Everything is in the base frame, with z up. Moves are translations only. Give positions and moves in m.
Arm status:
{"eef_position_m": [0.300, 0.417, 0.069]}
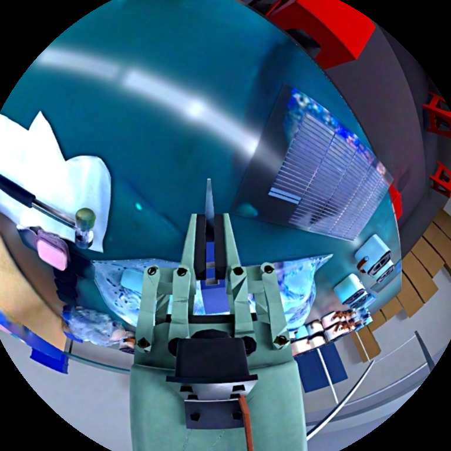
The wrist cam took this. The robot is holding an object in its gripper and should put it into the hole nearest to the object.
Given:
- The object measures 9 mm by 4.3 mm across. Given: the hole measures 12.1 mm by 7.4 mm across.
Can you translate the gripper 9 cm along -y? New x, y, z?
[0.300, 0.327, 0.069]
